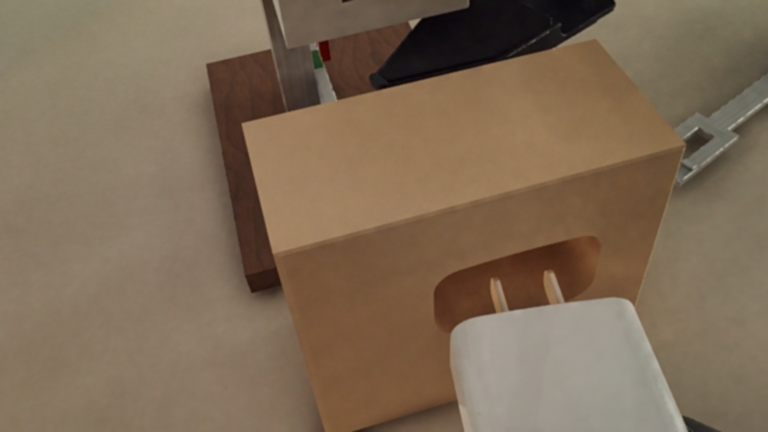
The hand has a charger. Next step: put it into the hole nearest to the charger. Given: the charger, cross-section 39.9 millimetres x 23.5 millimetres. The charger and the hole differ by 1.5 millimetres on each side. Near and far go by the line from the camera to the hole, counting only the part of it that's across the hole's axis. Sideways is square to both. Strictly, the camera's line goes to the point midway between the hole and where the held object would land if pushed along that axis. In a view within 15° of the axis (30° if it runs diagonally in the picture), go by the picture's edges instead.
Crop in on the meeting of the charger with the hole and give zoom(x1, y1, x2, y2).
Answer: zoom(270, 32, 670, 432)
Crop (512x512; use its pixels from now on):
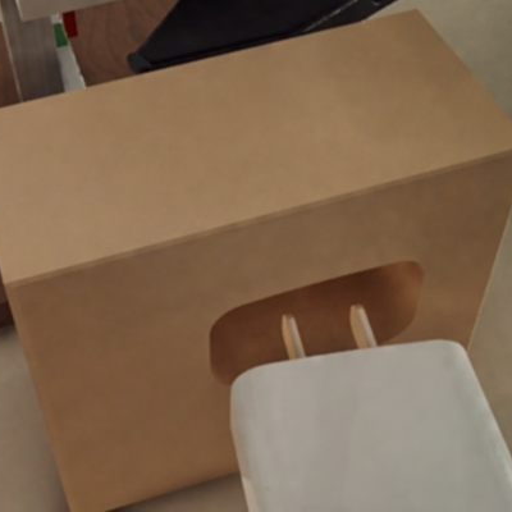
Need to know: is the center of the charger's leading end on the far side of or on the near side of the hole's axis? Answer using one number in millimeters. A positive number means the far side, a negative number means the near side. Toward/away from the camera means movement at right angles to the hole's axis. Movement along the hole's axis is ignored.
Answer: -7.1
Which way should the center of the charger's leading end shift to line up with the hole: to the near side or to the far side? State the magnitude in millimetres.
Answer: 7.1 mm to the far side
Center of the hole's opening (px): (316, 325)
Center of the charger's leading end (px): (320, 314)
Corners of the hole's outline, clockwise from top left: (208, 312), (429, 251), (410, 335), (211, 393)
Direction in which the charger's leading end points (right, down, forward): [-0.13, -0.73, 0.67]
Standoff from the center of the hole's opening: 2.8 mm
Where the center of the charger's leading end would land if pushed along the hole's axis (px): (314, 303)
